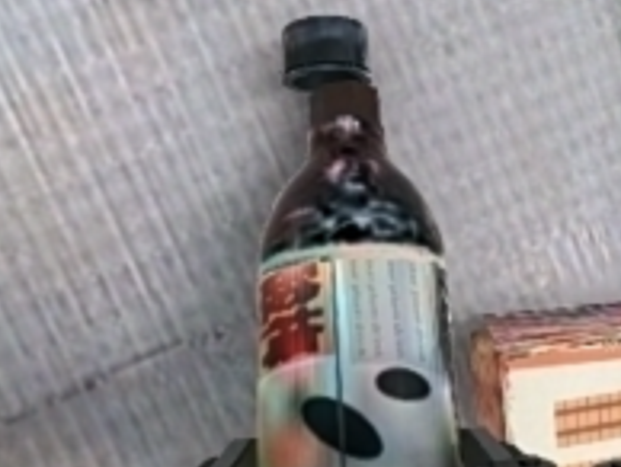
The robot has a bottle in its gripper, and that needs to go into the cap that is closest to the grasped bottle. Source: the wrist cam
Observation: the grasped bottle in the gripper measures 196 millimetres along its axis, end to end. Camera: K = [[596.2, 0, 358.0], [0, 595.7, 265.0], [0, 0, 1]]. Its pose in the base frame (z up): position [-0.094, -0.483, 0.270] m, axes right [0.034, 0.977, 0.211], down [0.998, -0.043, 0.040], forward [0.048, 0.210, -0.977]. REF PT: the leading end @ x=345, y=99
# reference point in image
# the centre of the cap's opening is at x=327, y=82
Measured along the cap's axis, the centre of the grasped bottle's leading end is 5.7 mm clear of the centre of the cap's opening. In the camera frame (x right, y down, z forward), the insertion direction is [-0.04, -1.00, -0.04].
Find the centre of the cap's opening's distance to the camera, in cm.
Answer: 21.6 cm

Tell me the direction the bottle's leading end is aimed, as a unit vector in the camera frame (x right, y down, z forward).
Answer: [-0.04, -0.97, 0.22]

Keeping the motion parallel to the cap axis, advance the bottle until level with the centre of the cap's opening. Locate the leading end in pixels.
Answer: x=344, y=82

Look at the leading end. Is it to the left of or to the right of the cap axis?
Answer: right

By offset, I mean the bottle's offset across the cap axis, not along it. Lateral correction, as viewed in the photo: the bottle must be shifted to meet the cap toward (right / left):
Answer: Left

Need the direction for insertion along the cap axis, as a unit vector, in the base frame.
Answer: [-1.00, 0.00, -0.01]

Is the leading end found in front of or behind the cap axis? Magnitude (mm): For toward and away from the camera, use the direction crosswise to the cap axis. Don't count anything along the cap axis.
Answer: Unclear from this view: probably between 13.0 mm in front and 5.0 mm behind. A closer look or another angle would help.

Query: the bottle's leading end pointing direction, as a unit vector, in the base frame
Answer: [-0.96, 0.05, -0.26]

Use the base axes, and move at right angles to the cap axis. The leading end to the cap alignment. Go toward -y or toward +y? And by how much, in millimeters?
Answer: 6.0 mm -y

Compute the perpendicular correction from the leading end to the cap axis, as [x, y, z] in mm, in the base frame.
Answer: [0.0, -6.0, -0.8]

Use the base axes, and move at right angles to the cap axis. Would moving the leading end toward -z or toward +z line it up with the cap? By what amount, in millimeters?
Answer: Unclear from this view: probably between 9.0 mm -z and 7.0 mm +z. I'd look again from closer, or from another side.

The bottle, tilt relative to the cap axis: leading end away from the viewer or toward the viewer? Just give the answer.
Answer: away

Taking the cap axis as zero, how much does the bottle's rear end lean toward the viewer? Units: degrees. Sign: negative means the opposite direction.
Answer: 15
